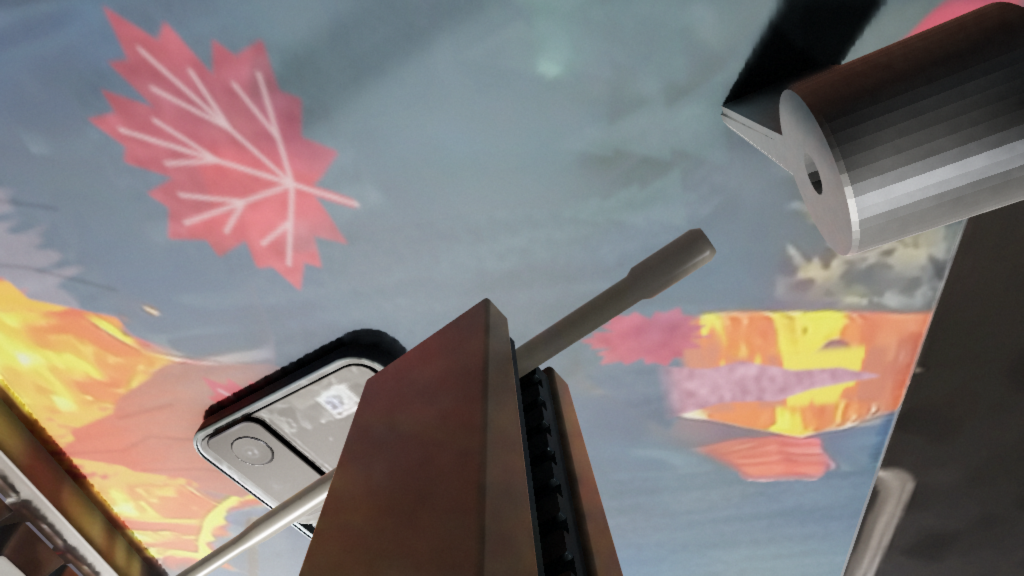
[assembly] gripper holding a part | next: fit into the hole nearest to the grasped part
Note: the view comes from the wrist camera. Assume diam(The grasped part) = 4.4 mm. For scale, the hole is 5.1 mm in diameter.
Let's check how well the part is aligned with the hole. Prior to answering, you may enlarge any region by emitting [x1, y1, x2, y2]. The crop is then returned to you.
[420, 0, 910, 490]
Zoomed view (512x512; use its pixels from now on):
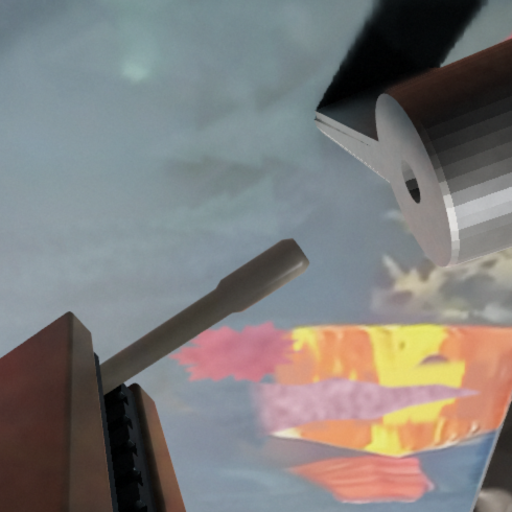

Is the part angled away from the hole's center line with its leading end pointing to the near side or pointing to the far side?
far side

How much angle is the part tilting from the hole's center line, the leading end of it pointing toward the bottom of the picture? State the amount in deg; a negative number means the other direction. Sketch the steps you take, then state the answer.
Leading end at [300, 250]
20 mm back along its center line: [152, 347]
If it were straight, that would be at [134, 309]
The difference has a component of 41.0 px toward the bottom of the picture
At about 8.41 px/mm, that's 41.0 / 8.41 = 4.9 mm
Its back end leans asin(4.9 / 20) = 14° that way, so its leading end points toward the top of the picture
So: -14

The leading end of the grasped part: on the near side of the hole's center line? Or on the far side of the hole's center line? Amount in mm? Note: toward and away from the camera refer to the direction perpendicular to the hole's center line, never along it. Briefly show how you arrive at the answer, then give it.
Leading end at [300, 250], hole at [410, 181]
Gap along the axis ≈ 12.9 mm
Pushed straight in, it lands at [424, 206]
Its miss has a component of 4.0 px to the near side
Scale that way ≈ 2.35 px/mm
Offset = 4.0 / 2.35 = 1.7 mm
So: 1.7 mm to the near side

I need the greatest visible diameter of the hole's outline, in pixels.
46

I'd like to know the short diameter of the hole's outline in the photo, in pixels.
12

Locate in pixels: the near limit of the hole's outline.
[416, 178]

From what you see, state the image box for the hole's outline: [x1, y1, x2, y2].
[401, 159, 420, 203]
